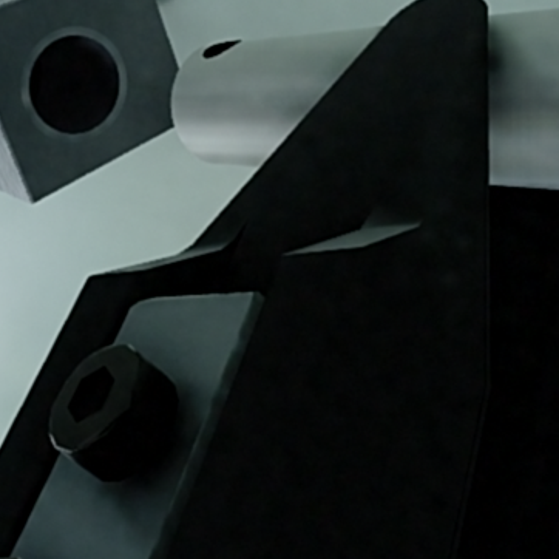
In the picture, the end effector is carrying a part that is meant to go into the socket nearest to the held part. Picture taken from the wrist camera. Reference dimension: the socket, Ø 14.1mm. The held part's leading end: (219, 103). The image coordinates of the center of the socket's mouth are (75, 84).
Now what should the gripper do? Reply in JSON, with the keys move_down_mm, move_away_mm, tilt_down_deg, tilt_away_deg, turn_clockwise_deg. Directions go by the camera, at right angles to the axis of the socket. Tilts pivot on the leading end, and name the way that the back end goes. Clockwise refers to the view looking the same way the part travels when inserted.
{"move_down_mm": 0.2, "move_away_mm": -0.7, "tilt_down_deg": 6, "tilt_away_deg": -3, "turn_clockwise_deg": 0}
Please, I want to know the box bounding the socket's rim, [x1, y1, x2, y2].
[29, 35, 119, 133]
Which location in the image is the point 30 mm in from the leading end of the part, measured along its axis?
(437, 100)
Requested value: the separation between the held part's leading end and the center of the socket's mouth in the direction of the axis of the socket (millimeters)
35.2 mm
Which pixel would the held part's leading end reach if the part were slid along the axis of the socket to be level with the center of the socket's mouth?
(80, 83)
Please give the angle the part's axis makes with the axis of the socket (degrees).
6°
